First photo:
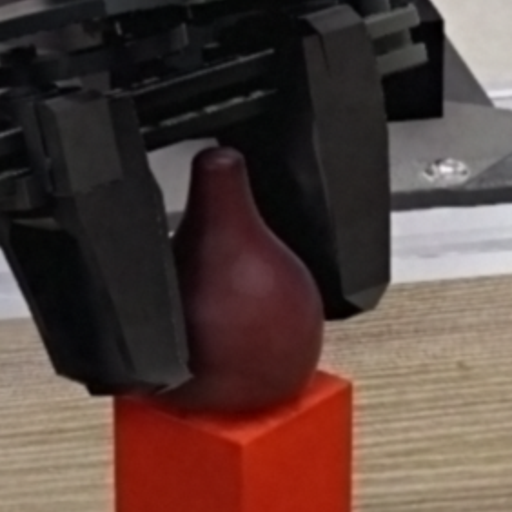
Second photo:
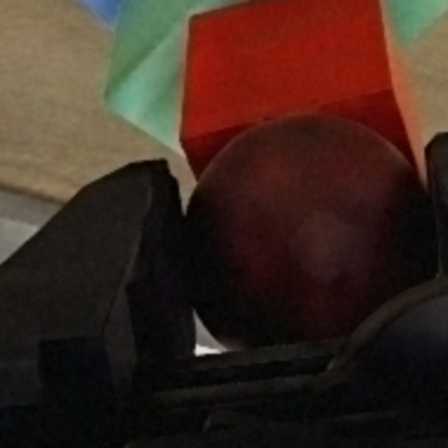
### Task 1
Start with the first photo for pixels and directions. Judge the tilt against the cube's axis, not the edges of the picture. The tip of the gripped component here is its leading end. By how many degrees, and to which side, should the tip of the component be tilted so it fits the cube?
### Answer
2° to the left

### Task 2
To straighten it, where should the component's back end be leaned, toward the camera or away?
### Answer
It should be leaned toward the camera.

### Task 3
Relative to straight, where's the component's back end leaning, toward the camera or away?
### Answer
It's leaning away from the camera.
